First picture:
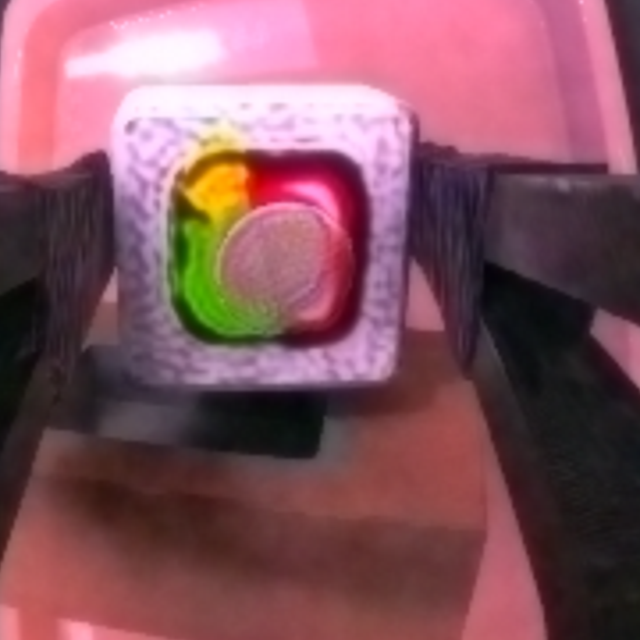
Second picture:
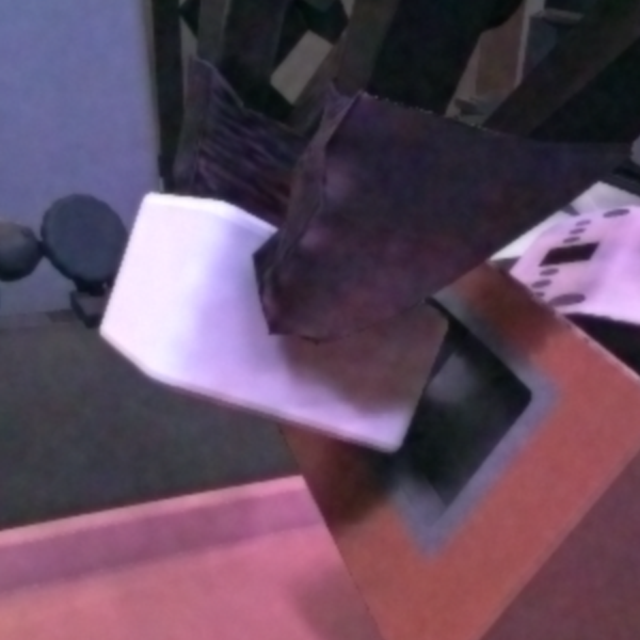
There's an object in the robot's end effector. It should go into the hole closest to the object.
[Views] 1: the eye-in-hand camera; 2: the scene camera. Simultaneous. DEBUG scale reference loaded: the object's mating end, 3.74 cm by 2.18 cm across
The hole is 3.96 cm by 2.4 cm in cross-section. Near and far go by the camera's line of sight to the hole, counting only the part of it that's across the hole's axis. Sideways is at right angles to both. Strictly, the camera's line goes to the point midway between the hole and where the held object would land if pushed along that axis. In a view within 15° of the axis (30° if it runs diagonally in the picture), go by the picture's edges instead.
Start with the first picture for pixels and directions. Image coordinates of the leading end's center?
(257,363)

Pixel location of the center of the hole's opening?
(189,397)

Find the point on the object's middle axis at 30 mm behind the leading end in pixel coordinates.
(261,152)

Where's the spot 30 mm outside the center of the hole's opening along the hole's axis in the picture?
(185,203)

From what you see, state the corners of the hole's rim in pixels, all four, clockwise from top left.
(88,342), (334,367), (316,462), (32,425)

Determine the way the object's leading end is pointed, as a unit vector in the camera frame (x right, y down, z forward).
[0.01, 0.96, 0.27]

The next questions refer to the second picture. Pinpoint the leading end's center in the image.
(375,366)

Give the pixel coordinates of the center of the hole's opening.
(430,402)

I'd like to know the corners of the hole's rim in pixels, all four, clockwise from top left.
(431,291), (536,395), (428,532), (348,407)

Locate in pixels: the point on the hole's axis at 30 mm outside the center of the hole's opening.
(269,305)

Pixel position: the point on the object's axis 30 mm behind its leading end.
(199,297)

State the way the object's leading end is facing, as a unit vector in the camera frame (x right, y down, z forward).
[0.82, 0.24, 0.53]

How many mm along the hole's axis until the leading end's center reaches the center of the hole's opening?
6 mm

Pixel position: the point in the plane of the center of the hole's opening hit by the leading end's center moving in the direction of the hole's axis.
(403,383)

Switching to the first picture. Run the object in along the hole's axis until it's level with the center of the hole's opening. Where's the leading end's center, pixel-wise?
(256,398)

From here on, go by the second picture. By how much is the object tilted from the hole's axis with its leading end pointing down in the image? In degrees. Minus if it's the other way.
-8

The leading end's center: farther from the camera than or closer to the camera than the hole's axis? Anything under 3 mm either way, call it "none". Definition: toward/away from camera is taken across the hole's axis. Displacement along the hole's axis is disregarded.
Farther

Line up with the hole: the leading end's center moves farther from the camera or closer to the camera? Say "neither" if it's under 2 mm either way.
Closer

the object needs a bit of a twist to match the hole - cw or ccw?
cw

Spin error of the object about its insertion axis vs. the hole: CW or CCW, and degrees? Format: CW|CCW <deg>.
CCW 15

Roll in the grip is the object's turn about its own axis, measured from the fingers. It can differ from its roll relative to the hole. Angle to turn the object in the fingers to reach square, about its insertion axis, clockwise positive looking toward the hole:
+6°

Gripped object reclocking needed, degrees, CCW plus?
-6°

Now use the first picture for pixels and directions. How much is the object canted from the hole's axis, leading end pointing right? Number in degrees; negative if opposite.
-1

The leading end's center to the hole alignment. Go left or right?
Left

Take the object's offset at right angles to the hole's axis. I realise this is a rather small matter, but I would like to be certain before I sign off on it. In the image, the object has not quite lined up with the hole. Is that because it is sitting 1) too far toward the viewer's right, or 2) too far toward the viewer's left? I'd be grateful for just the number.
1
